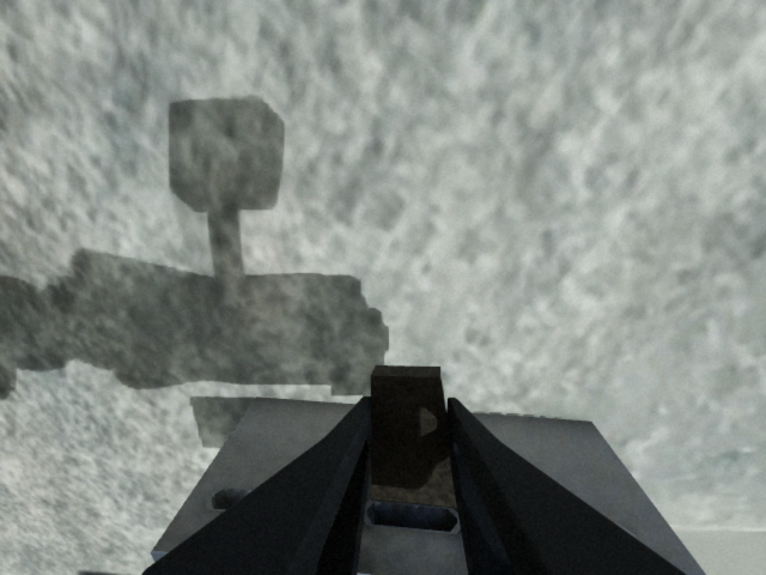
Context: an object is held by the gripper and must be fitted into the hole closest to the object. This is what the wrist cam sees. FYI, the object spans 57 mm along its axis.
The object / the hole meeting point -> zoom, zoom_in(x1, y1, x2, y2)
zoom_in(280, 305, 550, 575)
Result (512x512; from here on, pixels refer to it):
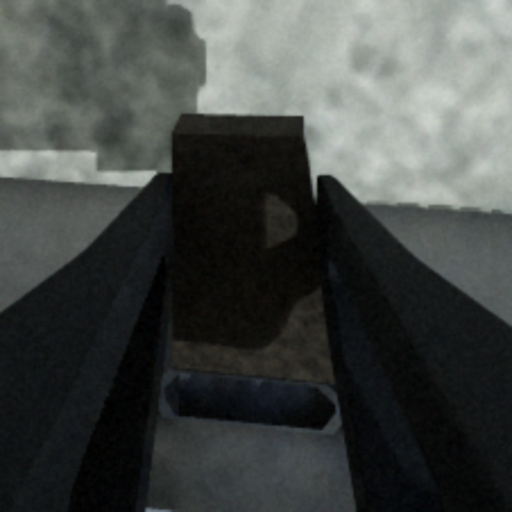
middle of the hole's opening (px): x=249, y=400
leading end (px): x=253, y=374
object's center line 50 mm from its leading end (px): x=243, y=154
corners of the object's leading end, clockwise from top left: x=174, y=362, x=336, y=380, x=336, y=386, x=173, y=367
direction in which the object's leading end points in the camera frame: [0.06, 0.98, 0.20]
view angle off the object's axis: 42 degrees
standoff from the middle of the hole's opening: 7.6 mm
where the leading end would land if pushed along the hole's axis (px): x=250, y=397
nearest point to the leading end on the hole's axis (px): x=251, y=377
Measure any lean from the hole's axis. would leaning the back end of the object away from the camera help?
no
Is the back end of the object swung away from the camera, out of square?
Yes
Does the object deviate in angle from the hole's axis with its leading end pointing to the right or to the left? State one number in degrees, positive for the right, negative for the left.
6
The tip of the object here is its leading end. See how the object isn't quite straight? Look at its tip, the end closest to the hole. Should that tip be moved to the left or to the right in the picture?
Left
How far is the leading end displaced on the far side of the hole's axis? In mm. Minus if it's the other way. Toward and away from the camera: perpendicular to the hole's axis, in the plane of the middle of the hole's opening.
0.7
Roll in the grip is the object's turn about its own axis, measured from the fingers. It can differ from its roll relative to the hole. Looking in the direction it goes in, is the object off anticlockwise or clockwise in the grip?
clockwise
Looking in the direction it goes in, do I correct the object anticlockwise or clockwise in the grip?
anticlockwise
